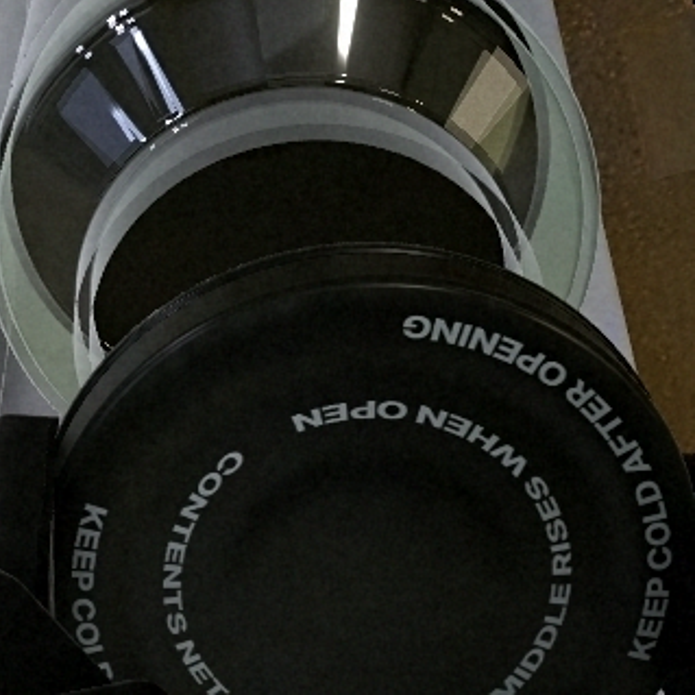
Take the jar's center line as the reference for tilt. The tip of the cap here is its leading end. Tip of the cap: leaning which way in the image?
Left
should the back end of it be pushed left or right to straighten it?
left
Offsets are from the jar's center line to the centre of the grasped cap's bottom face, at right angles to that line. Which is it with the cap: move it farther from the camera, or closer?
Move it closer to the camera, 3.6 mm.
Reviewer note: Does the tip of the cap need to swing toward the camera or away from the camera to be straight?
The tip needs to swing 6° toward the camera.
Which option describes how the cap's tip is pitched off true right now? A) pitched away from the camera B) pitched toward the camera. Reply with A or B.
A
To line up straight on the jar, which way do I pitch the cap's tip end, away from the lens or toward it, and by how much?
Toward the lens, 6°
